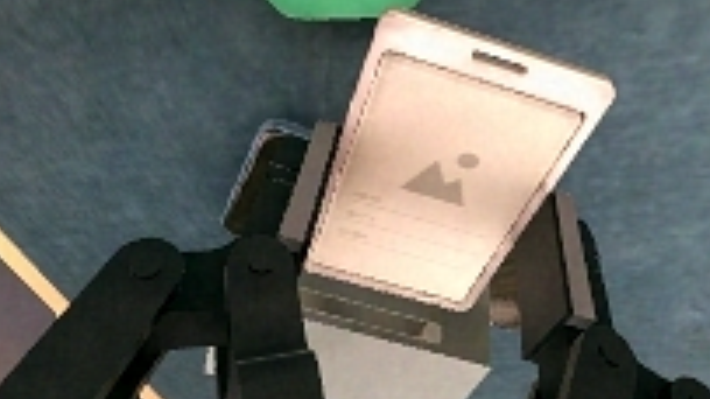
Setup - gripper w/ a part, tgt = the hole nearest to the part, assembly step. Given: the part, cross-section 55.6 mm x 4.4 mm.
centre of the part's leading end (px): [383, 285]
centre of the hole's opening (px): [345, 309]
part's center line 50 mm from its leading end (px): [437, 178]
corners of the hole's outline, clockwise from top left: [263, 278], [428, 322], [427, 340], [257, 295]
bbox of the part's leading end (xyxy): [298, 257, 464, 313]
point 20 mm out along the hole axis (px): [361, 275]
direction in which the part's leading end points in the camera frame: [-0.31, 0.77, 0.56]
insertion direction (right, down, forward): [-0.31, 0.76, 0.57]
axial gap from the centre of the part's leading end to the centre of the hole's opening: 18 mm
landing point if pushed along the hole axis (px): [368, 316]
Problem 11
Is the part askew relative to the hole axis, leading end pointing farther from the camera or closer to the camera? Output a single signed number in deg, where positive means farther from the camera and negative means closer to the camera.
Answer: -0.8
